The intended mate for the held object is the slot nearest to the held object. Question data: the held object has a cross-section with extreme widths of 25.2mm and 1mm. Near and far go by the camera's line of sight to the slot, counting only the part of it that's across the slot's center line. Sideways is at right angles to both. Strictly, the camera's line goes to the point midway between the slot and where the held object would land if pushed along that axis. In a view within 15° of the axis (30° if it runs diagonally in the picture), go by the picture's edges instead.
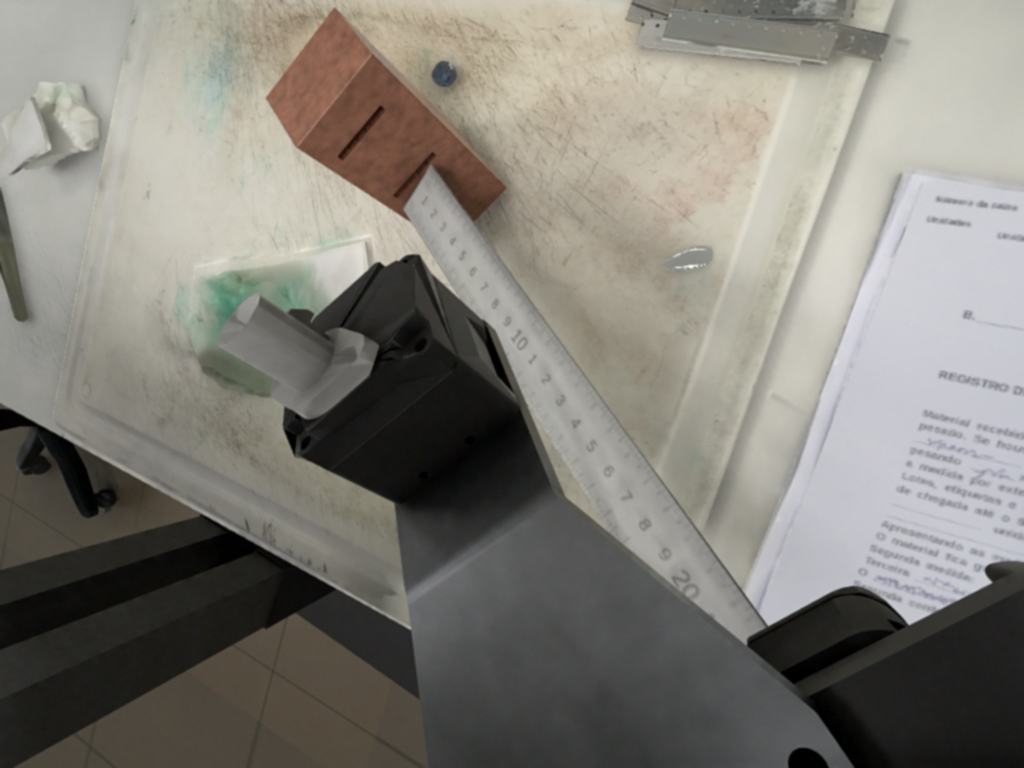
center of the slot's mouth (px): (414, 175)
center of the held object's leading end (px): (417, 187)
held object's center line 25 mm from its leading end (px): (439, 219)
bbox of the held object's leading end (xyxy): [402, 164, 432, 209]
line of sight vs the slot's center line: 43.7°
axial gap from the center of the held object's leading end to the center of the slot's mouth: 6.8 mm
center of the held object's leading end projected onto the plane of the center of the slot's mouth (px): (410, 178)
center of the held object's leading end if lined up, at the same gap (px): (421, 184)

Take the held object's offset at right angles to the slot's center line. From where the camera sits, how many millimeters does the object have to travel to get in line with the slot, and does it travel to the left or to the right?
2.3 mm, to the right

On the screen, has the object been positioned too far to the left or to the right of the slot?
It has been positioned too far to the left.

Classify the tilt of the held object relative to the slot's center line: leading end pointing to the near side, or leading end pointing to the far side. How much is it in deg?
4.8° to the far side

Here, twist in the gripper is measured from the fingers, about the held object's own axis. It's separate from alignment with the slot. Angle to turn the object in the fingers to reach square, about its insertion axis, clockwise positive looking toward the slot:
+15.4°

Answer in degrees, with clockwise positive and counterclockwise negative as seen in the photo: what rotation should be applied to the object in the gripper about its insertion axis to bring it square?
+15.4°

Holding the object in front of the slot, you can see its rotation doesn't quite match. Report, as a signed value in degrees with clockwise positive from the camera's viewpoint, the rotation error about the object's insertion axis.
-12.3 degrees

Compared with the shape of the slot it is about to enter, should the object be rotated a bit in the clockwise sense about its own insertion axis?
Yes

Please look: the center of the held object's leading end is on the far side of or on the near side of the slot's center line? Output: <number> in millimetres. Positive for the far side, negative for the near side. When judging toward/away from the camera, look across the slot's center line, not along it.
0.2
